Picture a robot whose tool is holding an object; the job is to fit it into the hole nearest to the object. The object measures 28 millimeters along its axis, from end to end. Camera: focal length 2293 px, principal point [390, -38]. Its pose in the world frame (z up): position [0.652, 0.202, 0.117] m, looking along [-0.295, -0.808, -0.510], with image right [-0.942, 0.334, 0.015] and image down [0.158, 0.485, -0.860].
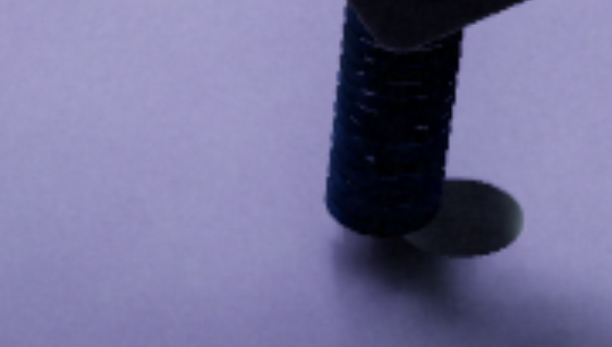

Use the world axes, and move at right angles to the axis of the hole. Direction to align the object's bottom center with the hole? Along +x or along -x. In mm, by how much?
-x, 5.8 mm
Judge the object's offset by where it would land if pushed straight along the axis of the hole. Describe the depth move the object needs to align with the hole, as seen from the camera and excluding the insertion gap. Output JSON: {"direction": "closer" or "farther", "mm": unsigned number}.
{"direction": "farther", "mm": 2.2}
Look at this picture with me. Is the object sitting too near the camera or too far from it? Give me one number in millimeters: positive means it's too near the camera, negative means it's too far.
+2.2 mm
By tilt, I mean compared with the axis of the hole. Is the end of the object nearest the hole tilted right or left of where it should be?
left
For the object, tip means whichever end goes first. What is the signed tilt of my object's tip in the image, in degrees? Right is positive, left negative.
-5°
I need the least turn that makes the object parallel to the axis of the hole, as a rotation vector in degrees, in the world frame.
[3, 4, 0]
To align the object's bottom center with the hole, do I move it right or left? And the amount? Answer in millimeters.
Right, 5.4 mm
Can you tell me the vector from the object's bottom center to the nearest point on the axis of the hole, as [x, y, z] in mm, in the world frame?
[-5.8, -0.1, 0.0]
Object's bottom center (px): [382, 203]
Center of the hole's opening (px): [459, 216]
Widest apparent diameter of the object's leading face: 117 px
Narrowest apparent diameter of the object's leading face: 71 px
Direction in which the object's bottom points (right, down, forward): [-0.10, 0.84, 0.53]
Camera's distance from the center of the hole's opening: 16.1 cm
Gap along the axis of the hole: 2.5 mm
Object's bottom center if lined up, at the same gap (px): [460, 187]
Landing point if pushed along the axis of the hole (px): [381, 233]
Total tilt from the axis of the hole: 5°
